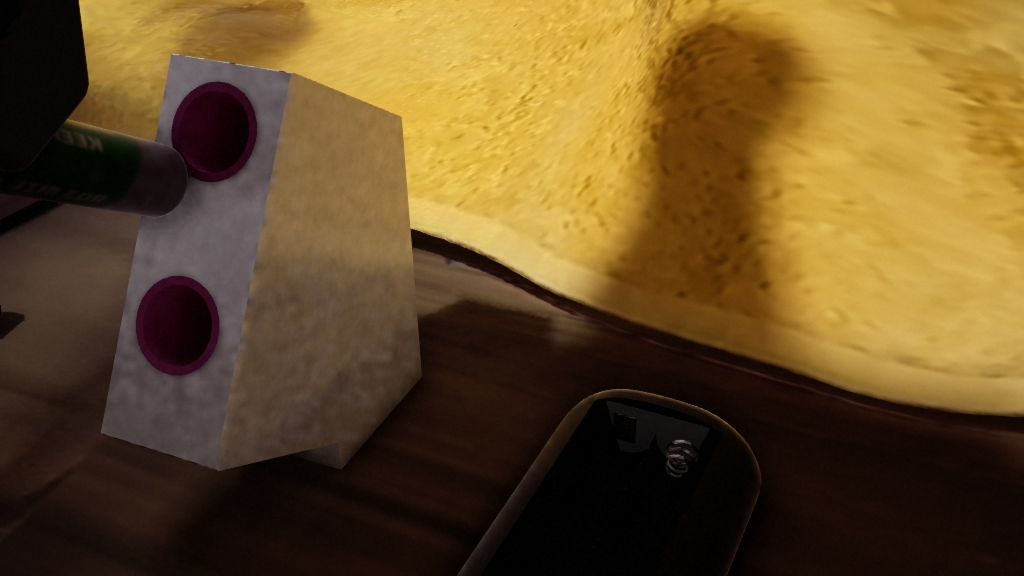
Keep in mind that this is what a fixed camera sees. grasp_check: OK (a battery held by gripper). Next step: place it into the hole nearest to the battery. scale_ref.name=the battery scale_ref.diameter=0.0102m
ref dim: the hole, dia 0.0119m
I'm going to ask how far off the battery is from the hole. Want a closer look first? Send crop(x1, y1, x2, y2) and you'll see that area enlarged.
crop(0, 0, 320, 320)
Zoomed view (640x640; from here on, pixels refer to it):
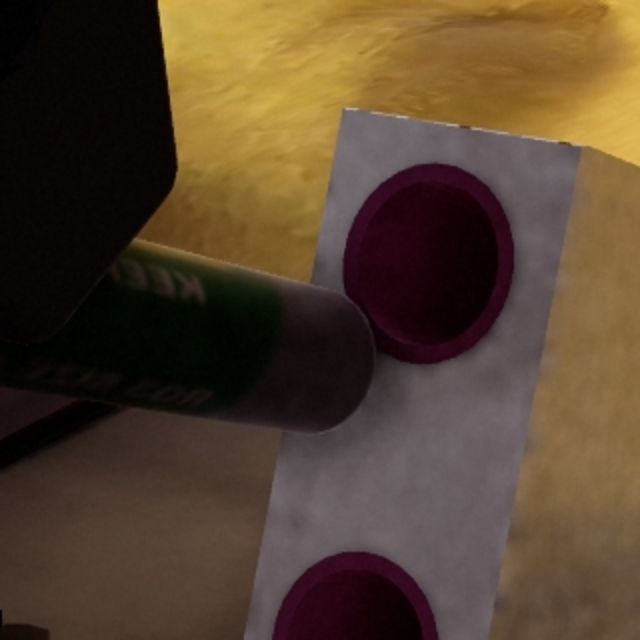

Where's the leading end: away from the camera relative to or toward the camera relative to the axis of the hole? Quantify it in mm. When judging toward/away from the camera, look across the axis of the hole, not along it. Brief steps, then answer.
Leading end at [319, 362], hole at [427, 263]
Gap along the axis ≈ 5.3 mm
Pushed straight in, it lands at [366, 371]
Its miss has a component of 37.3 px away from the camera
Scale that way ≈ 11.68 px/mm
Offset = 37.3 / 11.68 = 3.2 mm
Answer: away, 3.2 mm

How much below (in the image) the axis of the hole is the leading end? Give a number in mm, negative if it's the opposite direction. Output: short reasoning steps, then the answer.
Leading end at [319, 362], hole at [427, 263]
Gap along the axis ≈ 5.3 mm
Pushed straight in, it lands at [366, 371]
Its miss has a component of 118.2 px down in the image
Scale that way ≈ 13.93 px/mm
Offset = 118.2 / 13.93 = 8.5 mm
Answer: 8.5

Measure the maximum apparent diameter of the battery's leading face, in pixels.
147 px

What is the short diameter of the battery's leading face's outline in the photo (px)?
121 px

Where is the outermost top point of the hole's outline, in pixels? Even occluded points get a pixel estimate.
[444, 181]

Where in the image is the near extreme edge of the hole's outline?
[496, 278]
